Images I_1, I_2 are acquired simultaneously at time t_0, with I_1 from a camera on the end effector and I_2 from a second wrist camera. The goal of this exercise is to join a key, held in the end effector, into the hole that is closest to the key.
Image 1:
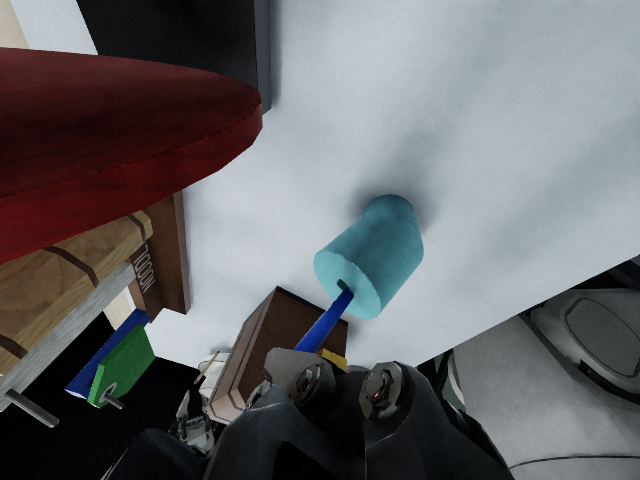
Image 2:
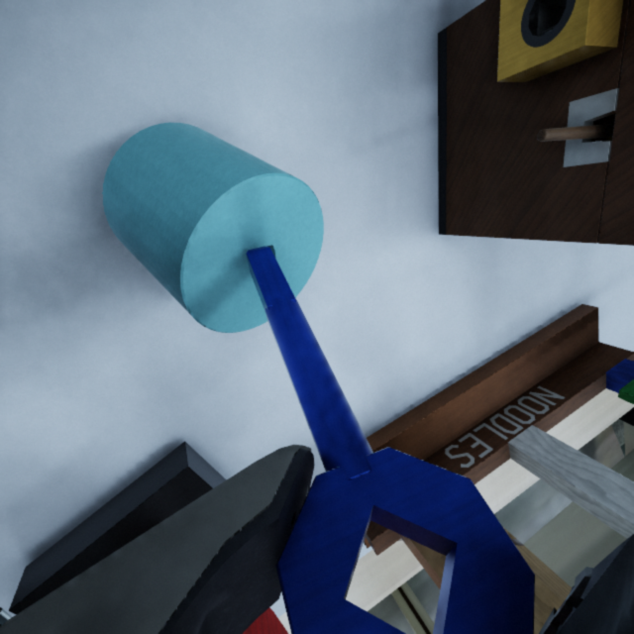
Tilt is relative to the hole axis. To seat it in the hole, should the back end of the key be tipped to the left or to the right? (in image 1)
left
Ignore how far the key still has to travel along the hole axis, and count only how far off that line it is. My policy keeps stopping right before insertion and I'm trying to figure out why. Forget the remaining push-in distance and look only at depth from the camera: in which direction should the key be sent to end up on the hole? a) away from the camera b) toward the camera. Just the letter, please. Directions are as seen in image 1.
a
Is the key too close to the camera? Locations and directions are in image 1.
Yes.
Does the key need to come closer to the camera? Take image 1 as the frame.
No.
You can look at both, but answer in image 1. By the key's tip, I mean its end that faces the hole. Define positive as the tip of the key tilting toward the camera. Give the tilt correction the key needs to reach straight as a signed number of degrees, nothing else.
23
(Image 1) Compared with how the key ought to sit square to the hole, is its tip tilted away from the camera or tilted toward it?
Away from the camera
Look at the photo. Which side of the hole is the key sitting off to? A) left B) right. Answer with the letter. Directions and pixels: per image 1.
B
